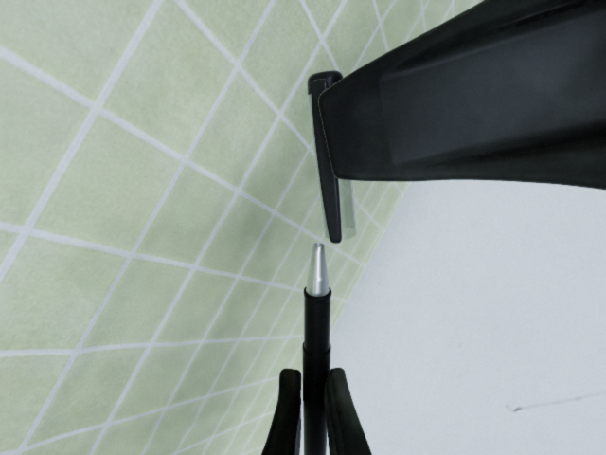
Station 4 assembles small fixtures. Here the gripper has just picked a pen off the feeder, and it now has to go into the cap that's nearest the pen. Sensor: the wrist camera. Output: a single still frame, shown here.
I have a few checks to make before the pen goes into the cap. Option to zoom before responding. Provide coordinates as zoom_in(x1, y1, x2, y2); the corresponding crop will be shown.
zoom_in(260, 210, 380, 330)
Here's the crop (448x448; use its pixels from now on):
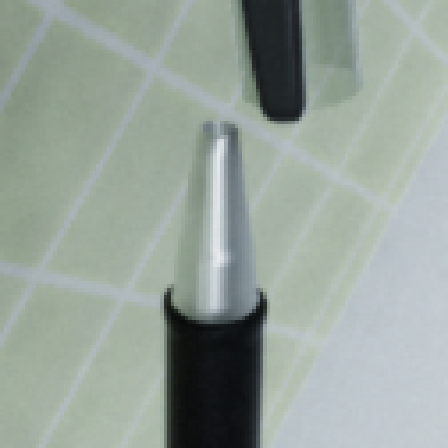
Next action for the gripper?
Swing the pen's rear end 7.7° right, pivoting on its leading end. Shift the pen 7 mm right and 5 mm to the far side. Then push it straight in.
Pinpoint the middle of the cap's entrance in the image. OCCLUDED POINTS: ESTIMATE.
[301, 86]
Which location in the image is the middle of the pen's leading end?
[217, 127]
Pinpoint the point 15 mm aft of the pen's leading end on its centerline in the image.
[214, 295]
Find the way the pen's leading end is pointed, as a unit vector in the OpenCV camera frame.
[0.00, -0.93, -0.38]
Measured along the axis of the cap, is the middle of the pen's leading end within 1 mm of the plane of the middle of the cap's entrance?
yes
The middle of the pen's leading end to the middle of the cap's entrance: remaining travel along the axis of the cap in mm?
1 mm
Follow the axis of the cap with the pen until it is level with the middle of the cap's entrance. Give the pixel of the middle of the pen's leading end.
[216, 121]
